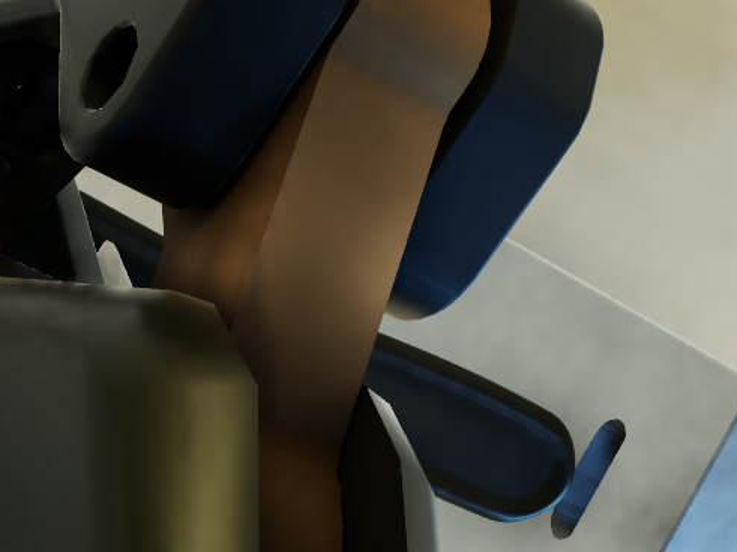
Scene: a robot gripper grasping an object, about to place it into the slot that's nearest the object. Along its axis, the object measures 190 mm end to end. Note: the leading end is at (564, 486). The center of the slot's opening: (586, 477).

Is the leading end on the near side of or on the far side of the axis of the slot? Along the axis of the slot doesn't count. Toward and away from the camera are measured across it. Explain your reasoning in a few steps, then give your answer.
Leading end at (564, 486), slot at (586, 477)
Gap along the axis ≈ 8.3 mm
Pushed straight in, it lands at (602, 504)
Its miss has a component of 24.8 px to the near side
Scale that way ≈ 5.11 px/mm
Offset = 24.8 / 5.11 = 4.9 mm
Answer: Near side
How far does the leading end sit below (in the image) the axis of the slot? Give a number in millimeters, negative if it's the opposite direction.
2.7
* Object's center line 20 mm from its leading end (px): (468, 438)
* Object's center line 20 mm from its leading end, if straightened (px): (468, 440)
